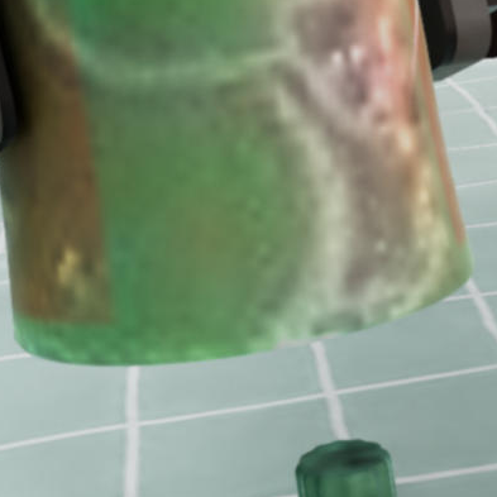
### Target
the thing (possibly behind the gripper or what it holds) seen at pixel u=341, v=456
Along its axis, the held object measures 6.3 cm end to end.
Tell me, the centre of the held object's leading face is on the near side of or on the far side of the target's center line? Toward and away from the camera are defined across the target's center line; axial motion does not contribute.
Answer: far side

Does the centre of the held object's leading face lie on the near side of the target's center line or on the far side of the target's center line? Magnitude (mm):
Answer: 3 mm to the far side

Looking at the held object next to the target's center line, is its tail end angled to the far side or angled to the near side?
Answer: far side

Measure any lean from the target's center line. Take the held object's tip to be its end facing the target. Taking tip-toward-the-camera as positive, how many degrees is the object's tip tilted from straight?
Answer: 6 degrees

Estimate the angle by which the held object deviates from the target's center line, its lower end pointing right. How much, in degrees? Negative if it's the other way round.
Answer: 0

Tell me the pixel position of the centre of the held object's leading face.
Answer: [247, 302]

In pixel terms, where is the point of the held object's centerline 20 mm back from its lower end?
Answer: [223, 151]

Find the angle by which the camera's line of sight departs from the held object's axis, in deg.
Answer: 78

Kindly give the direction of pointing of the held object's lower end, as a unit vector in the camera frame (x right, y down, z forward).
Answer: [0.13, 0.95, 0.30]

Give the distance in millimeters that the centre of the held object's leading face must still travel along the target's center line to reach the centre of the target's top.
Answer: 22 mm

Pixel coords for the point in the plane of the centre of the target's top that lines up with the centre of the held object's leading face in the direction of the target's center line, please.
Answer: [273, 456]
